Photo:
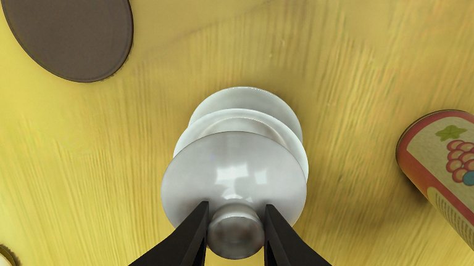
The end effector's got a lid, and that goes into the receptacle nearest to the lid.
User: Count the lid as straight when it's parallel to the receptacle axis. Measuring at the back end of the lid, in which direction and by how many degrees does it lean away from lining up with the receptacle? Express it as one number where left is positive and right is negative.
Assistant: -7°
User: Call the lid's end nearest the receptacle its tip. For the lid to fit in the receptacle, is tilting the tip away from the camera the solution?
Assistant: No
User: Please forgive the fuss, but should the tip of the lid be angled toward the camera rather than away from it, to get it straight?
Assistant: Yes
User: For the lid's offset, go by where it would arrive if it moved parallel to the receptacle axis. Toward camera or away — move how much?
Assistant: 7.3 mm away from the camera.
